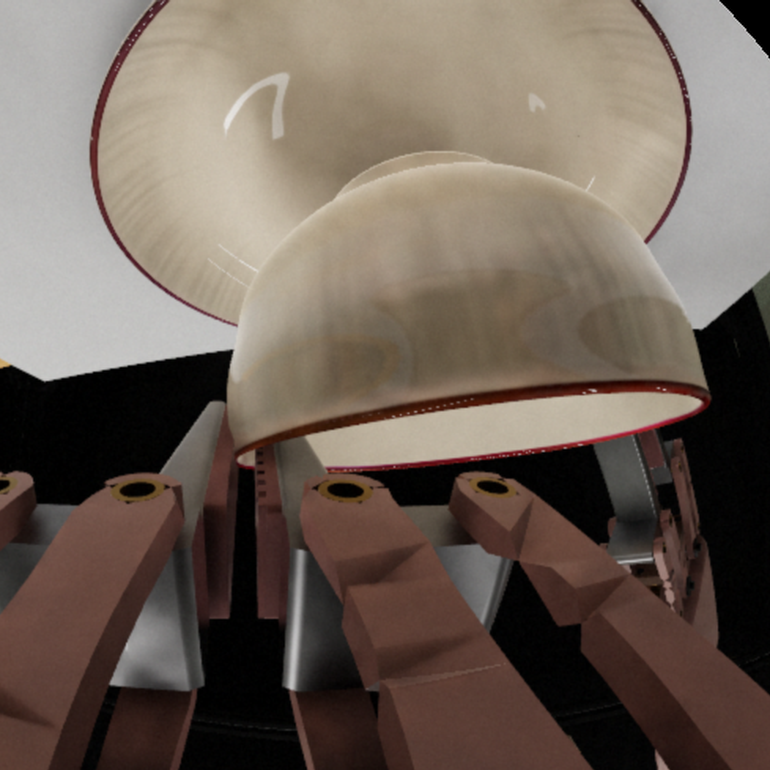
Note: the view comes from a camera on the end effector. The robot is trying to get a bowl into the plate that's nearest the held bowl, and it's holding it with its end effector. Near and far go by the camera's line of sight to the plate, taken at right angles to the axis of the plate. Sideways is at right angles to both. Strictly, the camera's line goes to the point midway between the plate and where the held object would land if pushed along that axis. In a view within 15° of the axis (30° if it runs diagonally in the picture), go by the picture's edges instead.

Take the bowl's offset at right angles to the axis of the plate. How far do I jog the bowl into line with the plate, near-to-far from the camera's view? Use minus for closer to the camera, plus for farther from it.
+4.2 mm
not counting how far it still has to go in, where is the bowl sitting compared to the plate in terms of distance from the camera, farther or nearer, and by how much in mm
nearer, 4.2 mm
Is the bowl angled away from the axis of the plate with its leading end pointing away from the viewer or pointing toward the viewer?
Toward
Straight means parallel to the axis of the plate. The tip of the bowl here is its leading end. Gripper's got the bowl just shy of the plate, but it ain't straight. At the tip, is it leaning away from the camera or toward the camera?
Toward
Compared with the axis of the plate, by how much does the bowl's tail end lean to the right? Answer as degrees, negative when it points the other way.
+1
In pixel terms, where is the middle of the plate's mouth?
(414, 213)
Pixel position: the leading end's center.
(424, 216)
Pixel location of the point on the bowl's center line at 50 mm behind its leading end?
(462, 384)
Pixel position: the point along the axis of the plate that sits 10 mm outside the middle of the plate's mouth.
(420, 239)
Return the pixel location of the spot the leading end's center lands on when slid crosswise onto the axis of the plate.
(417, 227)
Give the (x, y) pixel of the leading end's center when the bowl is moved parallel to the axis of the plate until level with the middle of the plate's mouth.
(420, 203)
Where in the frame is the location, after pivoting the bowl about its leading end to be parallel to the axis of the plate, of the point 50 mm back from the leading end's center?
(459, 379)
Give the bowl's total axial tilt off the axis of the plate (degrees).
6°
